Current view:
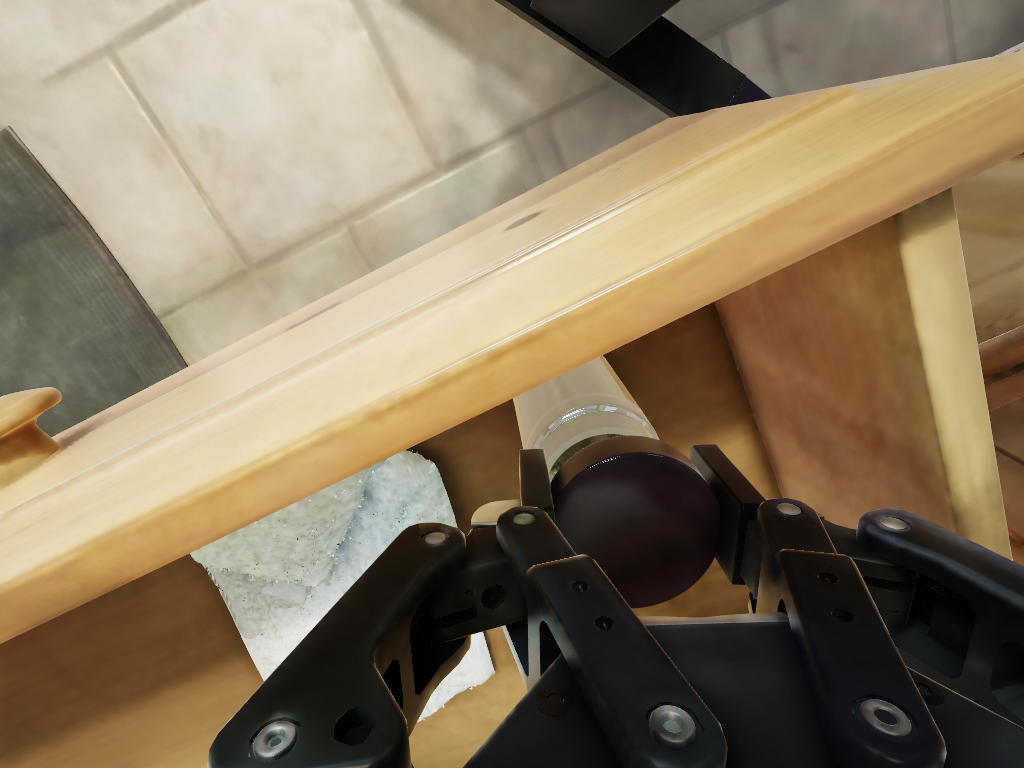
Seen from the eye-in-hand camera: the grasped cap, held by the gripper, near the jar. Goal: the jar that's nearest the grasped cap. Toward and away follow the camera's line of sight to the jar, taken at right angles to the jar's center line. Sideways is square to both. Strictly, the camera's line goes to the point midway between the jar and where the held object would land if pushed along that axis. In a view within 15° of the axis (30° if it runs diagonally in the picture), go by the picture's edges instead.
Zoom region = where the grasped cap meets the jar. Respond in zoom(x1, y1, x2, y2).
zoom(440, 380, 750, 690)
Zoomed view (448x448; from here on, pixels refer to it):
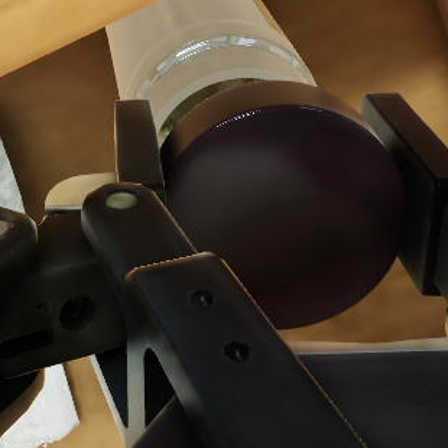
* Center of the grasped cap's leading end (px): (267, 189)
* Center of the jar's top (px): (238, 156)
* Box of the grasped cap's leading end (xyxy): [149, 79, 385, 291]
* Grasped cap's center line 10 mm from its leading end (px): (279, 218)
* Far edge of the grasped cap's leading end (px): (306, 283)
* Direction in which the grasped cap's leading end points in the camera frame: [-0.01, -0.28, 0.96]
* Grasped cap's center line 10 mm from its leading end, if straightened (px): (282, 222)
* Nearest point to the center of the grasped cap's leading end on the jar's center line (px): (250, 186)
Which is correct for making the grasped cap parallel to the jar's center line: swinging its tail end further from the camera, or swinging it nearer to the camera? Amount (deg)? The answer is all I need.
Further, 6 degrees
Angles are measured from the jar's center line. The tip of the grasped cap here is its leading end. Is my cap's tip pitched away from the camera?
Yes.
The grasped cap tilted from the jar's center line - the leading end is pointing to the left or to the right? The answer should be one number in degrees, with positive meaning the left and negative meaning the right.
-1
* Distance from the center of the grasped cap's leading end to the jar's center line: 3 mm
